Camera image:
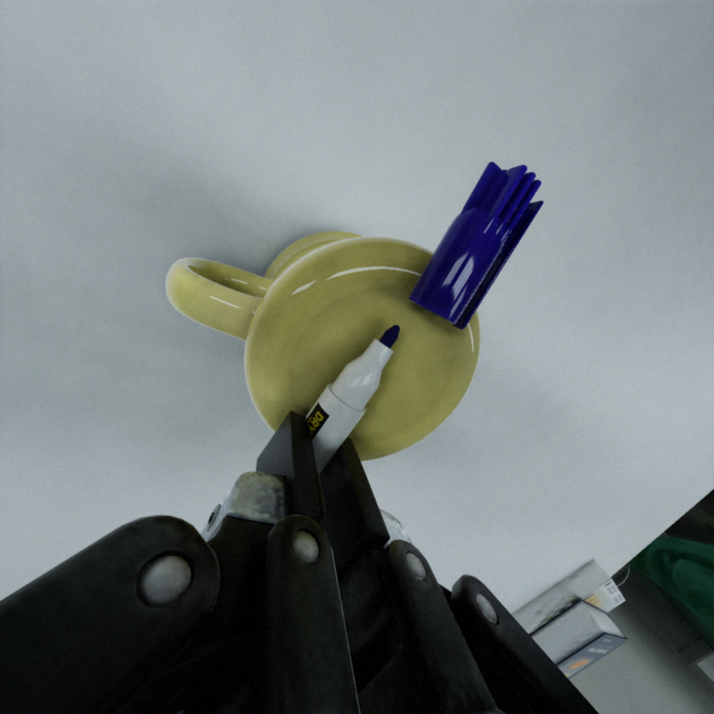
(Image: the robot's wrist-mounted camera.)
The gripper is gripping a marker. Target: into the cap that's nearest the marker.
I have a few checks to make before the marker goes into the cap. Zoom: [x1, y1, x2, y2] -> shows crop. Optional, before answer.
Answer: [340, 220, 490, 370]
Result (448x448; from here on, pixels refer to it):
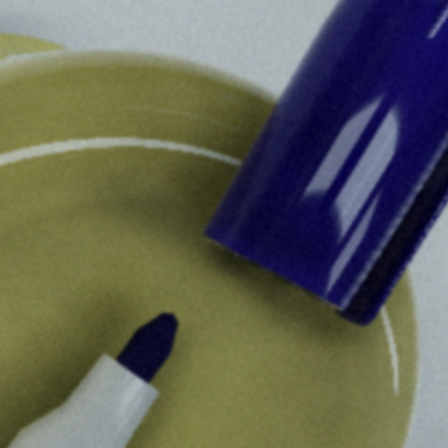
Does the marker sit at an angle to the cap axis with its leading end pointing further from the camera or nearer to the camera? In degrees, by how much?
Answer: Further, 10°
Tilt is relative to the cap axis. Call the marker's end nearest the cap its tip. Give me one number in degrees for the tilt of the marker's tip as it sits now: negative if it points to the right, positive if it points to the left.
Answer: -5°
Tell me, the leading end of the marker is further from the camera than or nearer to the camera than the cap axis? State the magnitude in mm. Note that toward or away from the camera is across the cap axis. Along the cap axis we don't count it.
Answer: Unclear from this view: somewhere between 6.0 mm nearer and 13.0 mm further. I'd look again from closer, or from another side.
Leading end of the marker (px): [173, 313]
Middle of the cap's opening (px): [270, 273]
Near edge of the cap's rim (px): [273, 273]
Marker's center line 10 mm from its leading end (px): [118, 391]
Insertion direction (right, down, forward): [0.46, -0.85, -0.28]
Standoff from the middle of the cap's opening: 8.2 mm
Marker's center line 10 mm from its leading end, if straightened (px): [127, 394]
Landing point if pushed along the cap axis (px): [213, 242]
